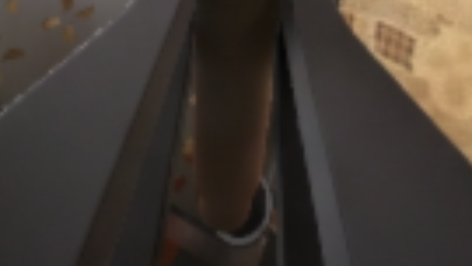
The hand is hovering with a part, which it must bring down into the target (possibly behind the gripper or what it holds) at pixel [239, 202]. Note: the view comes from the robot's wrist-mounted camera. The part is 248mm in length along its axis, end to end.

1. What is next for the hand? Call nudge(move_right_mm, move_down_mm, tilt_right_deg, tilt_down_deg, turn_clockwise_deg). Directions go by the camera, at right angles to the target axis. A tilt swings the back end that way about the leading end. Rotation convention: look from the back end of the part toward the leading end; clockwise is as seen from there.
nudge(3.8, -0.8, -1, 6, 0)

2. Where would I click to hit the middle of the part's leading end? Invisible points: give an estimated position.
(225, 201)

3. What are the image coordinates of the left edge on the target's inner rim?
(213, 202)

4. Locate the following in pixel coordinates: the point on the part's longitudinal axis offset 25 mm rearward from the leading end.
(228, 153)

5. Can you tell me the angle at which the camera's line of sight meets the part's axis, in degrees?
21 degrees

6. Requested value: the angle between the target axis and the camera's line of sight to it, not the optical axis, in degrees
15 degrees

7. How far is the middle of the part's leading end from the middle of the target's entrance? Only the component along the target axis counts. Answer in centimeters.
Unclear from this far: probably 0.00 to 1.90 cm. A closer look would help.

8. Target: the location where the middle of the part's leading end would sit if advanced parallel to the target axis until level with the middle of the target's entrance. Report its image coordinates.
(225, 205)
